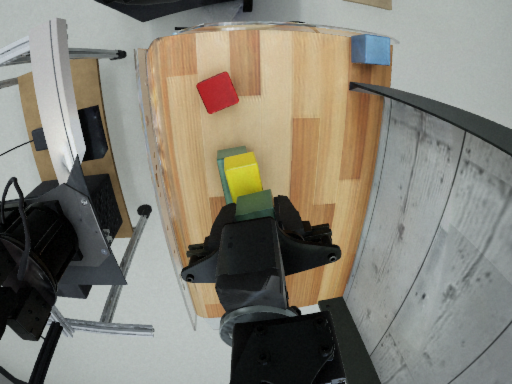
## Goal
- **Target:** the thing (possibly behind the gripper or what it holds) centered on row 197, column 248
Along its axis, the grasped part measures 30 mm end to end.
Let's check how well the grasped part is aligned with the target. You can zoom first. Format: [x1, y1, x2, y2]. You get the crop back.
[210, 140, 340, 270]
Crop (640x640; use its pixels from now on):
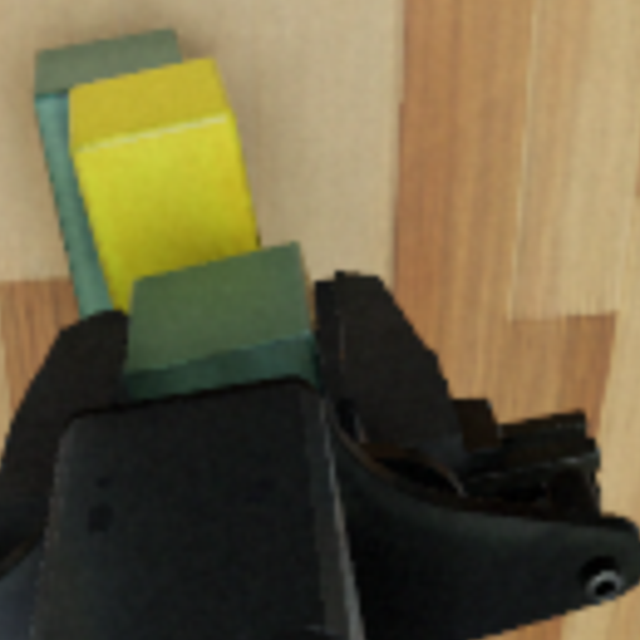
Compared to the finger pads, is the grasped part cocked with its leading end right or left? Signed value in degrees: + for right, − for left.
0
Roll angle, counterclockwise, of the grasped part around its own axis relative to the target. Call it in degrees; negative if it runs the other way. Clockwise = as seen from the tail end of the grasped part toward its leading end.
3
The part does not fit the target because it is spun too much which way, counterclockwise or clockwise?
counterclockwise
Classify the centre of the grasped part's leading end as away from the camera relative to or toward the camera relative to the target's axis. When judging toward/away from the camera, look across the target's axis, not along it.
Away
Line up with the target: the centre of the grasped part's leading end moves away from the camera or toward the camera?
Toward
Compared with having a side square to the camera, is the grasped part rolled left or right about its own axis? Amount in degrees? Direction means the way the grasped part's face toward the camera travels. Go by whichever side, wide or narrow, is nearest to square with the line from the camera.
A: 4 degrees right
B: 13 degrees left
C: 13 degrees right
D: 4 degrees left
B
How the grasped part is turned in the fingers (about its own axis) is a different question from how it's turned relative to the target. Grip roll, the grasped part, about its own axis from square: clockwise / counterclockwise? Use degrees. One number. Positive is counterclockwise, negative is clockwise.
4
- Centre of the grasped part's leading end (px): (235, 330)
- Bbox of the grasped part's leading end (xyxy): [129, 237, 336, 416]
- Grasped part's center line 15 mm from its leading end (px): (237, 378)
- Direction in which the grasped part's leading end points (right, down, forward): [-0.01, -0.47, 0.88]
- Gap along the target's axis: 8 mm
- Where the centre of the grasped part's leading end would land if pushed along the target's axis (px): (229, 306)
